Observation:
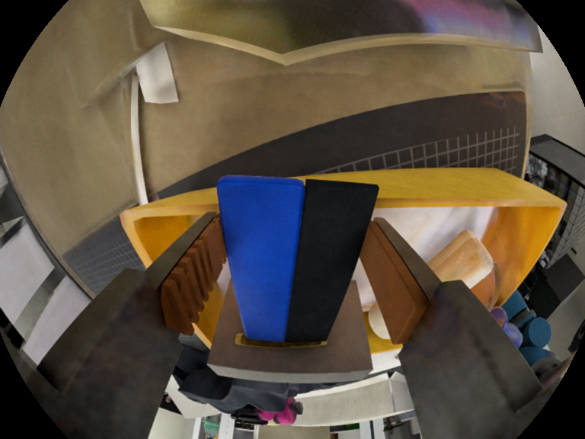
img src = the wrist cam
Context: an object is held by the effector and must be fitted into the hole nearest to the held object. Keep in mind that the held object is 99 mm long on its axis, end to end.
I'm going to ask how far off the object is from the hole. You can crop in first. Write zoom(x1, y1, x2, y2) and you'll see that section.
zoom(160, 110, 460, 410)
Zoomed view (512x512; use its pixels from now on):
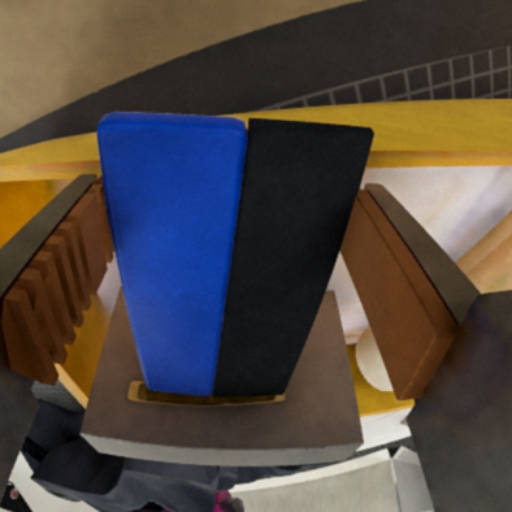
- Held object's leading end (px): [216, 391]
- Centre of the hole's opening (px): [205, 396]
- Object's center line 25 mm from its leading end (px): [221, 358]
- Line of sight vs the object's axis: 24°
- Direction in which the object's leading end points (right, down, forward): [-0.07, 0.82, 0.57]
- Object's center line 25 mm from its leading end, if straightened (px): [215, 356]
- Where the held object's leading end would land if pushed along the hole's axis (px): [216, 396]
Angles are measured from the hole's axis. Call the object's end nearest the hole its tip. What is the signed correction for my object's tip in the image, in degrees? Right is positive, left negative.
4°
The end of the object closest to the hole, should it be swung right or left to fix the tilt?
It should be swung right.
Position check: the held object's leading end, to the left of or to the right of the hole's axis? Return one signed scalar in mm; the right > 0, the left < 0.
4.0
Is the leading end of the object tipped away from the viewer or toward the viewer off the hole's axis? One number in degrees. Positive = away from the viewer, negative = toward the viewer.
1
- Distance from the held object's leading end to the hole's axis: 4.0 mm
